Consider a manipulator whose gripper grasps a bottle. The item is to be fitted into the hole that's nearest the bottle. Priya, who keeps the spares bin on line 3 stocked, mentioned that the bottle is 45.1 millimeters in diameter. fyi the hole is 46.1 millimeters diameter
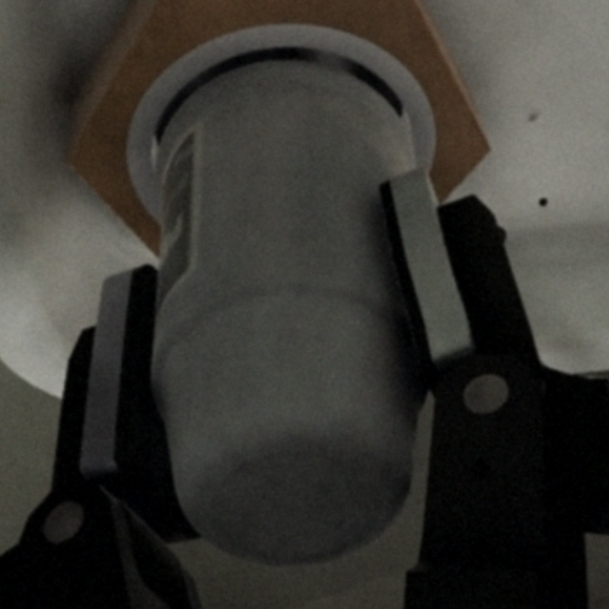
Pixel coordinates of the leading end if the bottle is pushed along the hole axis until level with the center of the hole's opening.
[284, 162]
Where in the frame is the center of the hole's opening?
[283, 158]
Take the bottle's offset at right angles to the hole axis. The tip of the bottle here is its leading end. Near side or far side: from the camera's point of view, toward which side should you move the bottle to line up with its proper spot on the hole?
Near side
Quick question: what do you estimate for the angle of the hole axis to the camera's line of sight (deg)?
40°
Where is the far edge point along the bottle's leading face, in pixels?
[297, 276]
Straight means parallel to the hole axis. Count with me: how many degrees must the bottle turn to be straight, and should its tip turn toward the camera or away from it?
9 degrees, toward the camera.
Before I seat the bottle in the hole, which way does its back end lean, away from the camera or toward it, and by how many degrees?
Toward the camera, by 9 degrees.
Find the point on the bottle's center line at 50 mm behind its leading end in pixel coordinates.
[290, 374]
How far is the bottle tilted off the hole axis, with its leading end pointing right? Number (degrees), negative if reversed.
+3
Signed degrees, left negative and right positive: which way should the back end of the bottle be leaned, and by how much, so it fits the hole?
+3°
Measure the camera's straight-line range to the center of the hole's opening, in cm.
17.7 cm
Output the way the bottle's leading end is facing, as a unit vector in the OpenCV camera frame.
[-0.04, -0.61, 0.79]
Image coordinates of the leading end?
[286, 176]
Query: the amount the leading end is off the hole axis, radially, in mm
1 mm
